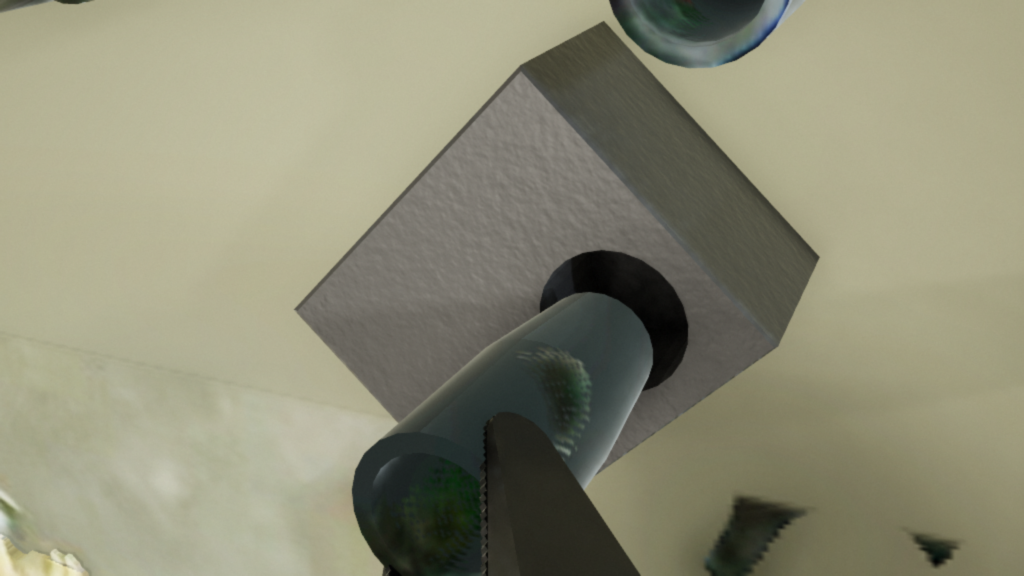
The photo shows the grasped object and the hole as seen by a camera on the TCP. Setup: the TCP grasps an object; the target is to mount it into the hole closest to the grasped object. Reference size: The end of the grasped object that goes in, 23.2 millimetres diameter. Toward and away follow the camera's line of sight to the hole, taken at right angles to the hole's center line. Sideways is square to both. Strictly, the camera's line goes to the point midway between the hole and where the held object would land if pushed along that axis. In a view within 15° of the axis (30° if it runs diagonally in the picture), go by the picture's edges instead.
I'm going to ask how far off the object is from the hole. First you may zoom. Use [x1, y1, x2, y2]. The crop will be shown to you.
[300, 86, 790, 576]
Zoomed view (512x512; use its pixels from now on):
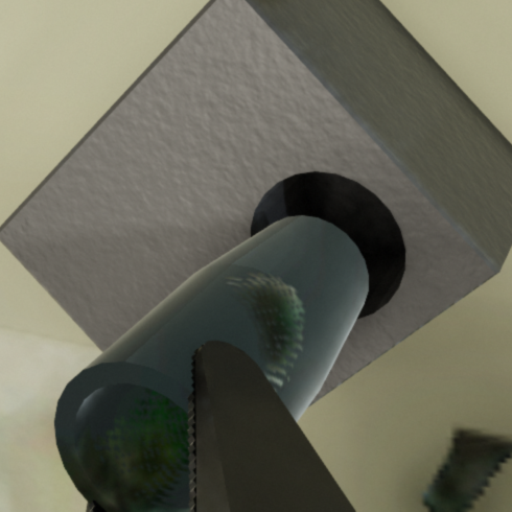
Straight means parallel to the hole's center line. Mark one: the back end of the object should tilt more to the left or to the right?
right
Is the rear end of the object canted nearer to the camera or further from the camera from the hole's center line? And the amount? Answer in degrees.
0°
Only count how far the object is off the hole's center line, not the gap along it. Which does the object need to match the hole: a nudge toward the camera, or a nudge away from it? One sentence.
It needs a nudge toward the camera.
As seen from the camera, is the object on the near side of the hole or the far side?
far
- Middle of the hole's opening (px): (325, 248)
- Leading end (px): (309, 273)
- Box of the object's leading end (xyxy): [252, 214, 369, 330]
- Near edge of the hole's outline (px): (371, 191)
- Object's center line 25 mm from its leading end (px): (241, 348)
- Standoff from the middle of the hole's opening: 3.2 mm
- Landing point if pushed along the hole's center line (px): (316, 264)
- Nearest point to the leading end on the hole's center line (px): (319, 256)
